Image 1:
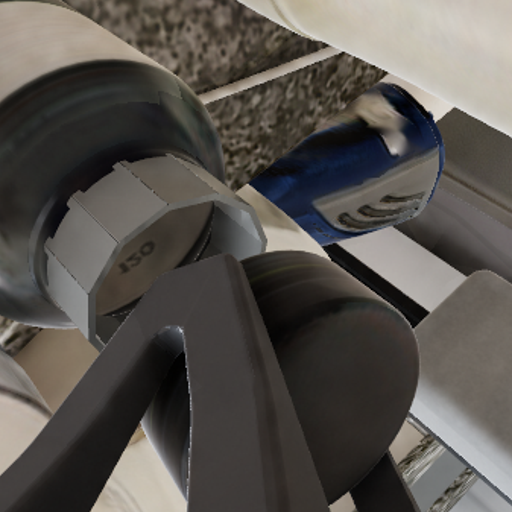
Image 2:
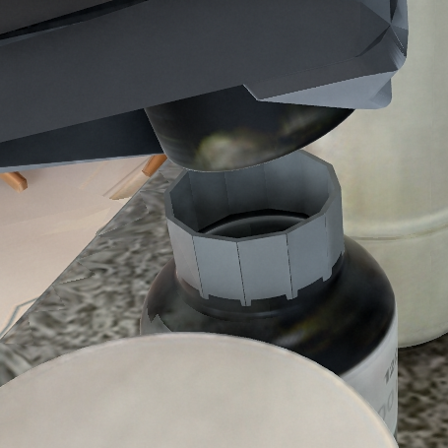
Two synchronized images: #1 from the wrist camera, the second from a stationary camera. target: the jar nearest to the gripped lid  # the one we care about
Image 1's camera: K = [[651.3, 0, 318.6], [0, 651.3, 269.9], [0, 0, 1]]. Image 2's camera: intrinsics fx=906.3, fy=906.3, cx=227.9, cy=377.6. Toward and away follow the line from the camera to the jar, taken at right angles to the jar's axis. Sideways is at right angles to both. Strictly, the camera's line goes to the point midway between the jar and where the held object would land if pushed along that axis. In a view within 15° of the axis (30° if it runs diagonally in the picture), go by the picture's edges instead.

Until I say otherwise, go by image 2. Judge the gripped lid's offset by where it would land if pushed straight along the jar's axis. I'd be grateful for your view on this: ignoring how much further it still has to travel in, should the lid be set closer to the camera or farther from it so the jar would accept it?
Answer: farther
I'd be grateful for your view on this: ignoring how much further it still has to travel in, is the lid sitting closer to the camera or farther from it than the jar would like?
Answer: closer
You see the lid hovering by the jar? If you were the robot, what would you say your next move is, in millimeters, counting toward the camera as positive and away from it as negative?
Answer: -2.4 mm
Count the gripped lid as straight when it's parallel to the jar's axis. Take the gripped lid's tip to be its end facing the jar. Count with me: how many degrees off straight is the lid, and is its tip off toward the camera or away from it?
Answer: 2 degrees, toward the camera.
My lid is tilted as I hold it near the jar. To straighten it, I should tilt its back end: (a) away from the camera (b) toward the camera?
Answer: b
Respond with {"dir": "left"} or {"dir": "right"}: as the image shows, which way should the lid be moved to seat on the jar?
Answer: {"dir": "left"}
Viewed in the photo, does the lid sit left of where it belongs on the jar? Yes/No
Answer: No
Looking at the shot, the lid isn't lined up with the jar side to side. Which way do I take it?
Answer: Left
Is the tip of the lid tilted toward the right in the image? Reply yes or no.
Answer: yes
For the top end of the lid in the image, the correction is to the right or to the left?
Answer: right
